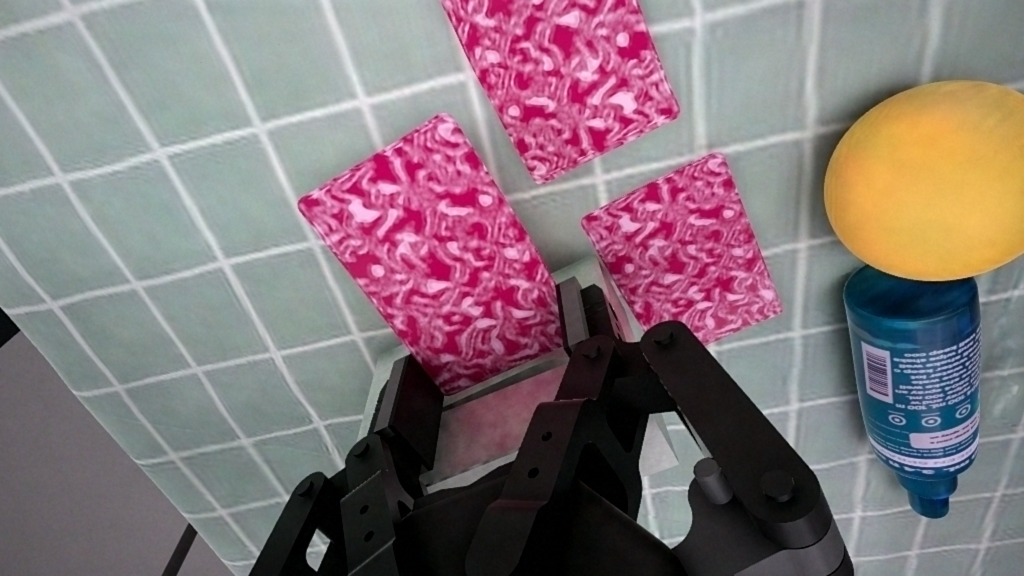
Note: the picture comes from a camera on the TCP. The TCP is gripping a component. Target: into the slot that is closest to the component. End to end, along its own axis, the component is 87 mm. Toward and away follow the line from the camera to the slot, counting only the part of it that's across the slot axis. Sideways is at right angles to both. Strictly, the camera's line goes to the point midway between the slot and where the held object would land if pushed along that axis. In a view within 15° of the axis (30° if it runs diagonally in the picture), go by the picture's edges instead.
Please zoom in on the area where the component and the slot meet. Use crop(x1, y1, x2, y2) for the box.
crop(240, 80, 710, 550)
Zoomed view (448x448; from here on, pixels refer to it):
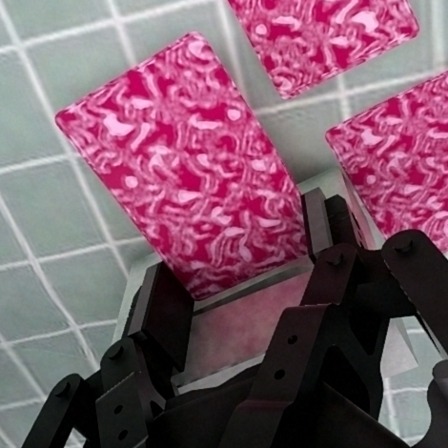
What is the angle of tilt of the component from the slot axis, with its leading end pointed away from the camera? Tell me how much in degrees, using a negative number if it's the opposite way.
-3
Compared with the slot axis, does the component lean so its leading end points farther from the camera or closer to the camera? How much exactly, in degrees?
closer, 3°
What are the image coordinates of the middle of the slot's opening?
(237, 294)
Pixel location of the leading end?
(262, 274)
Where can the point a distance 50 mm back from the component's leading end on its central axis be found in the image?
(188, 169)
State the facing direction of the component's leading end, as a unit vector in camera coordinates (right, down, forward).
[0.48, 0.76, 0.43]
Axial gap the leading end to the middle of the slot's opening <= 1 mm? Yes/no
yes
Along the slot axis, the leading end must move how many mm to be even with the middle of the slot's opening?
0 mm
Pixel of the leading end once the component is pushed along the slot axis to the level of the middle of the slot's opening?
(262, 275)
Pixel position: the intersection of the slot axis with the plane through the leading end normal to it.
(236, 294)
